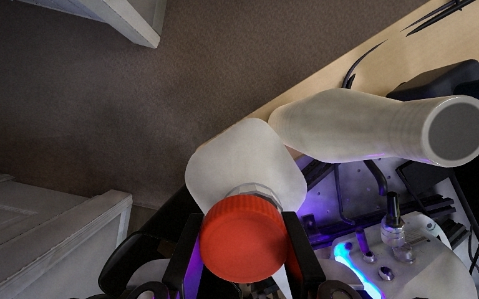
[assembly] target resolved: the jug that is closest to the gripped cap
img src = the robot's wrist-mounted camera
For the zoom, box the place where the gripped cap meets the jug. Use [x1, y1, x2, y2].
[170, 169, 300, 299]
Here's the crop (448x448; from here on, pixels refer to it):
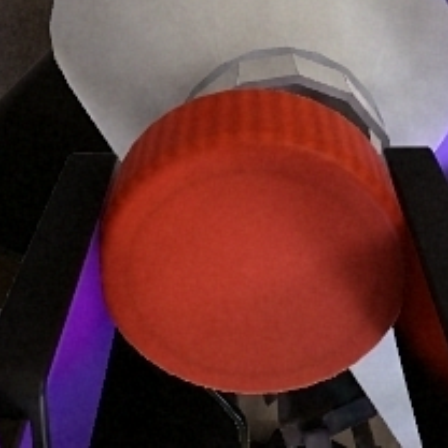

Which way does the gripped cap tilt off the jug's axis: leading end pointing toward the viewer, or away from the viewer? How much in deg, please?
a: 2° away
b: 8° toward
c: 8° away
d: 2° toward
b

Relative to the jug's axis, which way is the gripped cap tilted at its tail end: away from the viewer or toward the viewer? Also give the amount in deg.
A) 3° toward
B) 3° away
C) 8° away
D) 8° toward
C

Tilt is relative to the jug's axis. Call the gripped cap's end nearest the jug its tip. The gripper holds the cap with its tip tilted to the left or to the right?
The tip is tilted to the right.

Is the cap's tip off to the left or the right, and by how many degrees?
The right, 2°

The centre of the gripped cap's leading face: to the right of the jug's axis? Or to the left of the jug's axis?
left

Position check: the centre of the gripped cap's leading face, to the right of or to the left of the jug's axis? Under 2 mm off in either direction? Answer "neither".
left
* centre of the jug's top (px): (285, 182)
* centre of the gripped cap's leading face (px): (252, 207)
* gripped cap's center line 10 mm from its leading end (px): (252, 260)
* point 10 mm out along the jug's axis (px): (291, 220)
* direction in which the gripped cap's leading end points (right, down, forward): [0.01, -0.27, 0.96]
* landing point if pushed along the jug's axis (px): (251, 185)
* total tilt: 8°
